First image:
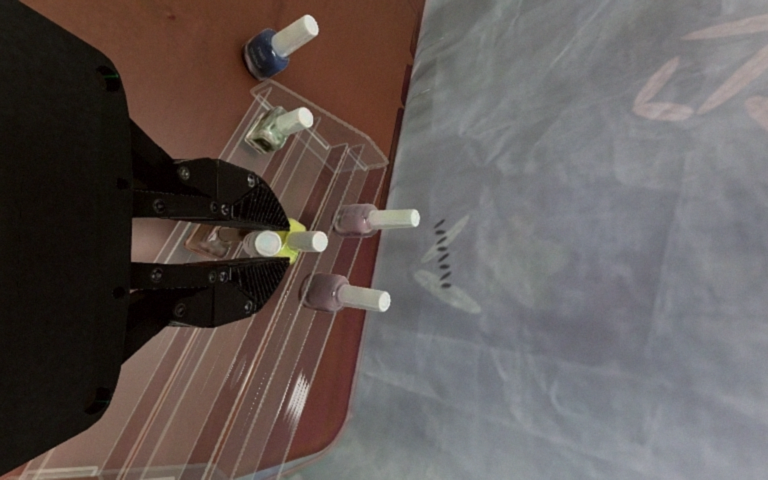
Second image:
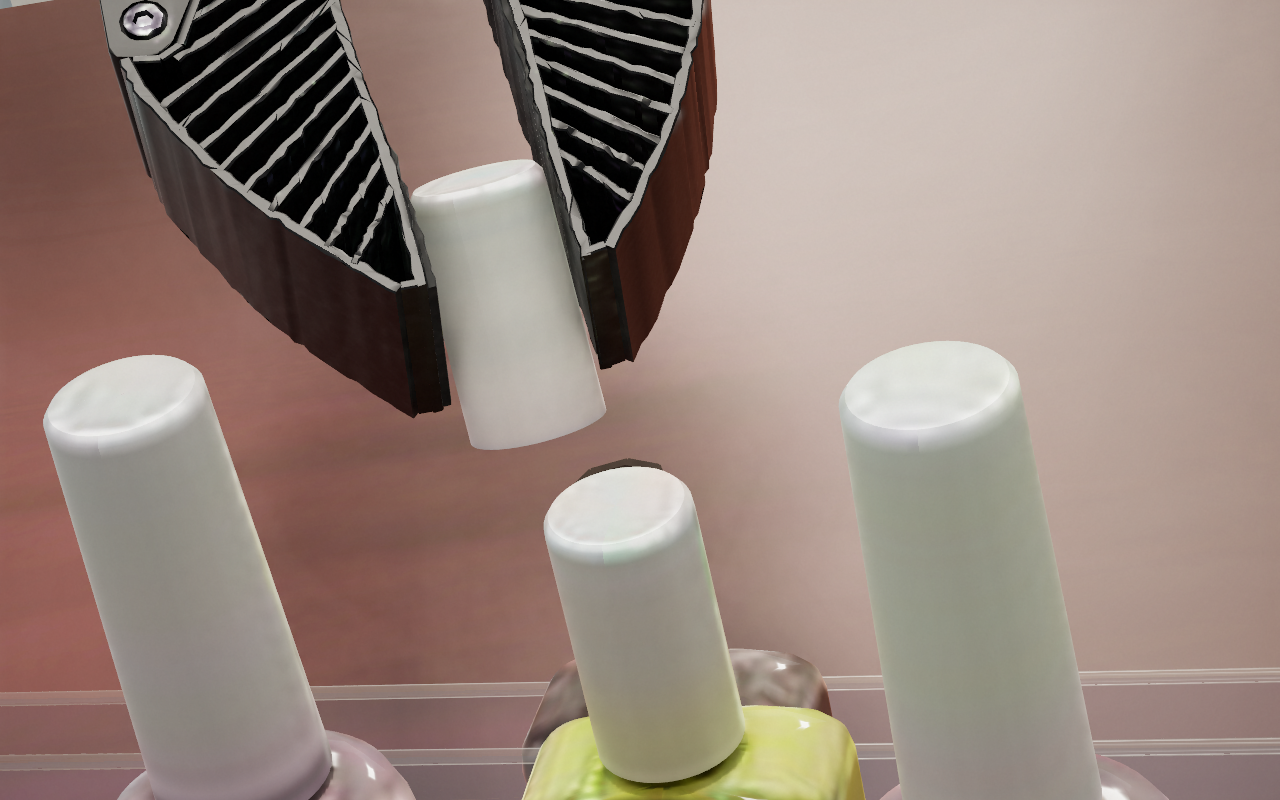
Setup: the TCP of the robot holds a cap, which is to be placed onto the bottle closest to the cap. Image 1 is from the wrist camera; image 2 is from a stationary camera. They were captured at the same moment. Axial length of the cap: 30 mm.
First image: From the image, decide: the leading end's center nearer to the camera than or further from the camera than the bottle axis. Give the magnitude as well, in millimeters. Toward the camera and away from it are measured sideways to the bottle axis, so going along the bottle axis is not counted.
further, 0.8 mm
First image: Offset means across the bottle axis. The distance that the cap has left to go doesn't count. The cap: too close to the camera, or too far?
Too far
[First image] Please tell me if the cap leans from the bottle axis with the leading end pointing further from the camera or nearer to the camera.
further
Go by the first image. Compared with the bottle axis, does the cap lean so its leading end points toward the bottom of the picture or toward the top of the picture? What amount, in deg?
down, 1 degree
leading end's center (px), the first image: (255, 244)
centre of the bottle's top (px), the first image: (245, 233)
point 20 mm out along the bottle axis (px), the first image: (261, 232)
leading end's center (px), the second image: (538, 426)
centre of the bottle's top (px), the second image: (617, 486)
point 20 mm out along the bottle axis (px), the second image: (582, 342)
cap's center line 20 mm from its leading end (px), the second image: (495, 261)
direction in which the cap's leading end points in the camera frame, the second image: [0.24, 0.94, 0.23]
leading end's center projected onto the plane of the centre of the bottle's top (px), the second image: (559, 508)
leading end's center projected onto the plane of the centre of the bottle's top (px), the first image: (246, 243)
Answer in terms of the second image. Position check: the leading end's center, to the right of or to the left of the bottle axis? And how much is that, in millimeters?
left, 7.3 mm
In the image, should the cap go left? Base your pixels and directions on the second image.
No
